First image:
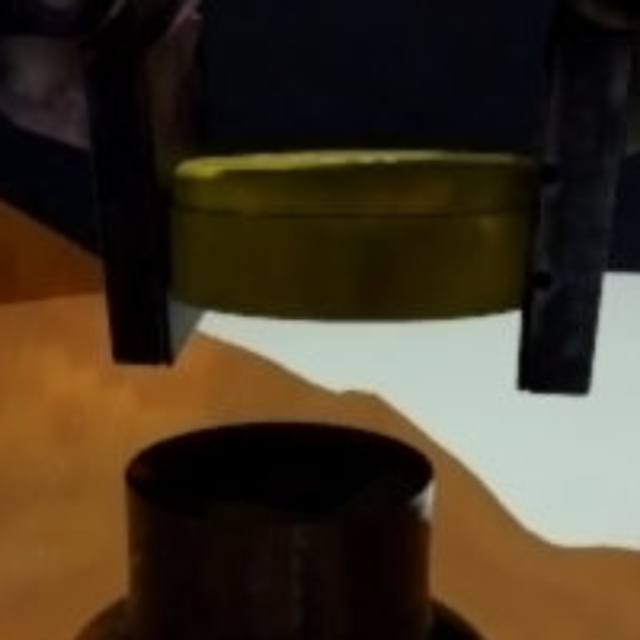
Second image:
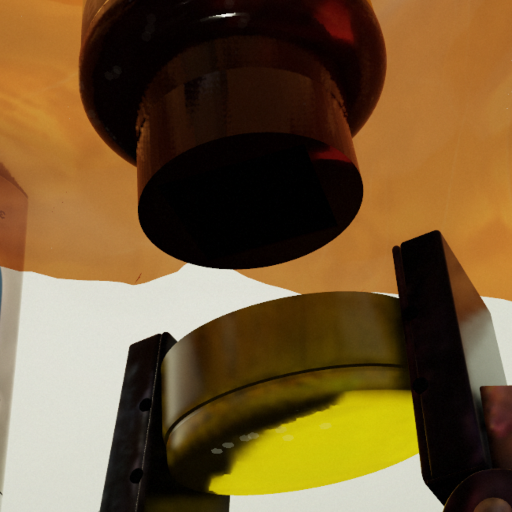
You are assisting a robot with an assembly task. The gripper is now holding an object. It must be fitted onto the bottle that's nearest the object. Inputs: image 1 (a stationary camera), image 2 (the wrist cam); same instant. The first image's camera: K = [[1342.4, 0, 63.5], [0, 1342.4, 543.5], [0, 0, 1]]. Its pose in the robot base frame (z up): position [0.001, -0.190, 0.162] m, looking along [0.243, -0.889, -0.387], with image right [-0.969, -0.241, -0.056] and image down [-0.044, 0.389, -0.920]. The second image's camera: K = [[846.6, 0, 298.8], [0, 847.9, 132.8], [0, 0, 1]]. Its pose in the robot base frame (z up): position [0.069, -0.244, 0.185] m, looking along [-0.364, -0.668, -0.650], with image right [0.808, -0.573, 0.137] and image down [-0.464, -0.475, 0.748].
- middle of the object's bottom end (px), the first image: (350, 295)
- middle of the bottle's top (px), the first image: (277, 467)
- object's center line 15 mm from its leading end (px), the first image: (356, 156)
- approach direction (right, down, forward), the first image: [0.06, 0.92, 0.39]
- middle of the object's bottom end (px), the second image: (295, 353)
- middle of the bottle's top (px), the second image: (252, 208)
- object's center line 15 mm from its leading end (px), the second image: (314, 456)
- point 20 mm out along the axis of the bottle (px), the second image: (267, 333)
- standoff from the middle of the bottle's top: 14.9 mm
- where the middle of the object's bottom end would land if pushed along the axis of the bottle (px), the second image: (283, 268)
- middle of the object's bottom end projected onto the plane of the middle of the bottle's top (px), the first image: (346, 421)
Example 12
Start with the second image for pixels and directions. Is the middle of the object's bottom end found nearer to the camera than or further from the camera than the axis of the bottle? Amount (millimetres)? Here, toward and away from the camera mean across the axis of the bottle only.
further, 17.3 mm
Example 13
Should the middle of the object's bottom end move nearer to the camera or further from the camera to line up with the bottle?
nearer
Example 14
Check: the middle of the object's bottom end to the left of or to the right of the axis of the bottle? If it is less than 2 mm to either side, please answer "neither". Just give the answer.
right
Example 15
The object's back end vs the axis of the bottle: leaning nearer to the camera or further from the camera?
further
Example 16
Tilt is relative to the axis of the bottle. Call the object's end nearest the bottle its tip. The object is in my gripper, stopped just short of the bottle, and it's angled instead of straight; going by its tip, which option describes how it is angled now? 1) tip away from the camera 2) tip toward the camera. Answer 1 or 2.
2
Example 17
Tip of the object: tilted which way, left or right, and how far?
2° to the left
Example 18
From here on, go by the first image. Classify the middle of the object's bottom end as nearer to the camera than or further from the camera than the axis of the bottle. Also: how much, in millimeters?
further, 16.0 mm
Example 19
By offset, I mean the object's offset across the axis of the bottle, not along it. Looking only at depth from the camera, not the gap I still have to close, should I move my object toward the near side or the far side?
Toward the near side.
